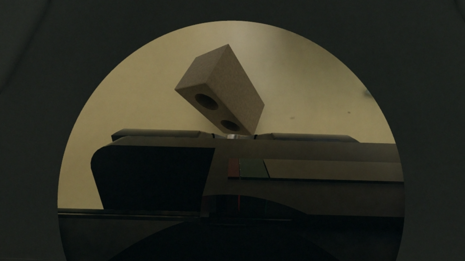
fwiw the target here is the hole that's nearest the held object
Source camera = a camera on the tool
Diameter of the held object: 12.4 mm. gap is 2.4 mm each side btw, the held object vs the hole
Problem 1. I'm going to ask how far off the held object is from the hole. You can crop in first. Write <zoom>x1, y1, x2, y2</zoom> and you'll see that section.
<zoom>170, 90, 270, 190</zoom>
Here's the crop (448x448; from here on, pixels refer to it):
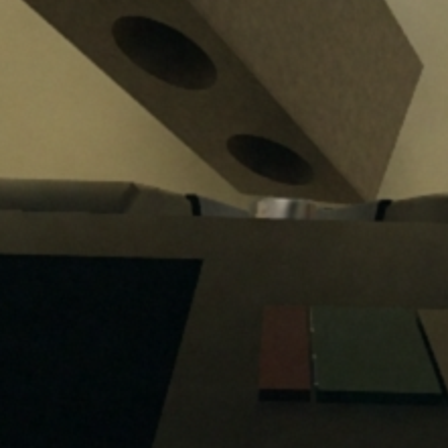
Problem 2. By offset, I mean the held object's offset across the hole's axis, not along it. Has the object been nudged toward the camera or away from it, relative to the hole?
Toward it
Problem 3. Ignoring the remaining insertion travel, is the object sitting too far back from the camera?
No.
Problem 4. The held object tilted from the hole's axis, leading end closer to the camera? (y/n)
yes
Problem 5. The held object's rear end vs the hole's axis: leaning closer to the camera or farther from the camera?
farther
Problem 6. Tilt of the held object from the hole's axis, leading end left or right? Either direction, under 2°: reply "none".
left
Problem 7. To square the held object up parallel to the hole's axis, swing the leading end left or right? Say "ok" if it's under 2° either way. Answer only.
right
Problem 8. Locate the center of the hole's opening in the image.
(270, 161)
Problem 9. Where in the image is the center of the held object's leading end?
(283, 202)
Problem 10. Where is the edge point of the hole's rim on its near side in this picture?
(277, 142)
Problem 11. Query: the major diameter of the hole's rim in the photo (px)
96
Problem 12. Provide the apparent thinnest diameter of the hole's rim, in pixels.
37
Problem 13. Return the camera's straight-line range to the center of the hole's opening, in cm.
11.7 cm
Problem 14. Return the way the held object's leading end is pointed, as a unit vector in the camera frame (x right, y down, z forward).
[0.02, -0.99, 0.16]
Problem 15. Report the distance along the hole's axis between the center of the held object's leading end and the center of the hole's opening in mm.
7.1 mm
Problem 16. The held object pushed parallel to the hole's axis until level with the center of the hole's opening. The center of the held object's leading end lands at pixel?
(297, 167)
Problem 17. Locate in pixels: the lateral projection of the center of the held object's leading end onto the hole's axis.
(255, 195)
